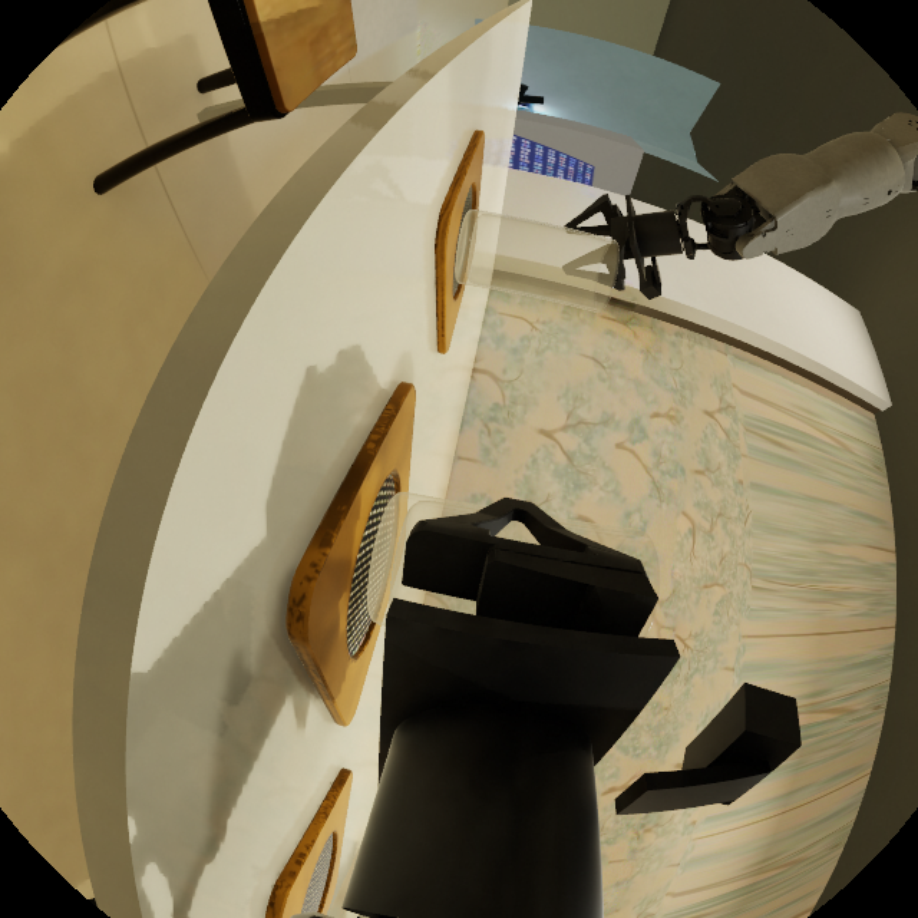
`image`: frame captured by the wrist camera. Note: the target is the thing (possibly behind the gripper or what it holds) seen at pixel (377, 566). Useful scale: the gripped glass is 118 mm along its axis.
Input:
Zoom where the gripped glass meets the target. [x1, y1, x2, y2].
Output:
[150, 290, 590, 730]
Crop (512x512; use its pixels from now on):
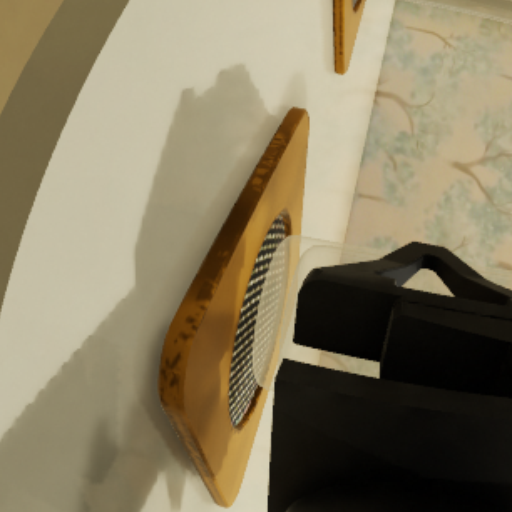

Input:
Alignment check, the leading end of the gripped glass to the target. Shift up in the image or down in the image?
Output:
Down

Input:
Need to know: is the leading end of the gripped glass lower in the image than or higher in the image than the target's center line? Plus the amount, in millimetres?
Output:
Higher, 6 mm

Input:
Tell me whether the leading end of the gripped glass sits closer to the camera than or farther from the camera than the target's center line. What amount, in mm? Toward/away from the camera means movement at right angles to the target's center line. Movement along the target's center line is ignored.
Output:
Hard to tell from this view: probably between 27 mm closer and 9 mm closer. A closer look or another angle would help.

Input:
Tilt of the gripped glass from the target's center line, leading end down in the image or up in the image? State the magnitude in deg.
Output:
Down, 1.1 degrees

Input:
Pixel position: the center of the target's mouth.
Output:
x=264, y=322

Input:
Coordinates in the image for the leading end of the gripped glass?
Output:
x=271, y=310

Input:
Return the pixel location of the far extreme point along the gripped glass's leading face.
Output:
x=283, y=313

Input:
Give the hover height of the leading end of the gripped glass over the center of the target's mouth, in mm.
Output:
5 mm

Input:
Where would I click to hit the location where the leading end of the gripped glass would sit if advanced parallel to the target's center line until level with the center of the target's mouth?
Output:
x=258, y=307
